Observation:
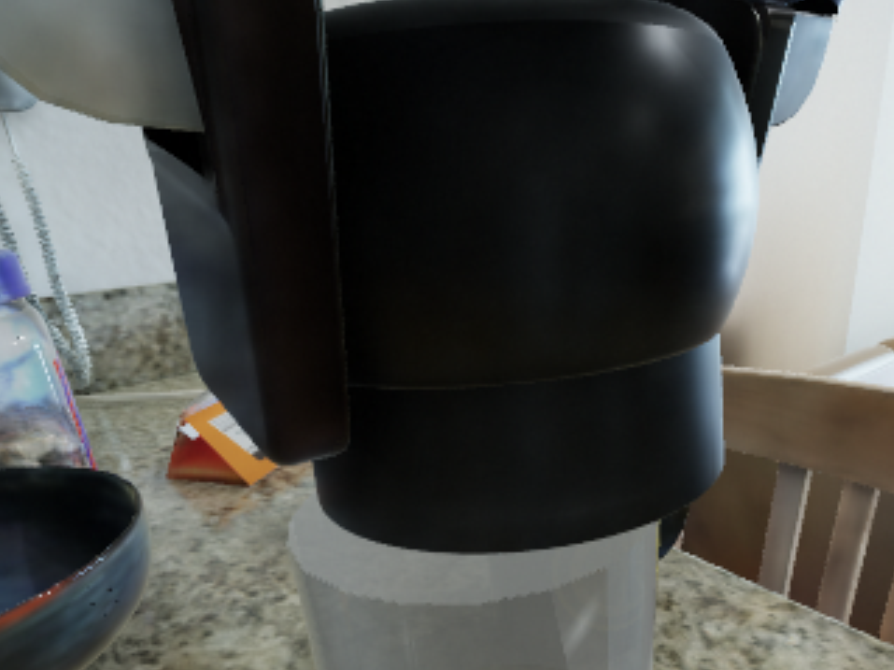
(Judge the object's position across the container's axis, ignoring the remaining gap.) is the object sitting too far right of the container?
yes

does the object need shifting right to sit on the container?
no

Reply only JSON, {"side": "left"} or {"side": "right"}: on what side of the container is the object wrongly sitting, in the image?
{"side": "right"}

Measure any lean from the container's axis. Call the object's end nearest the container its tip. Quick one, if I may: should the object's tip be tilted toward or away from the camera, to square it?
Away

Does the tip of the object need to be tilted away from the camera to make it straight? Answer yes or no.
yes

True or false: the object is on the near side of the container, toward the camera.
False

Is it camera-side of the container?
No.

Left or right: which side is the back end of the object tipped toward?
Left

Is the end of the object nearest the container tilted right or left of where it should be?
right

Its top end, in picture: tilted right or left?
left
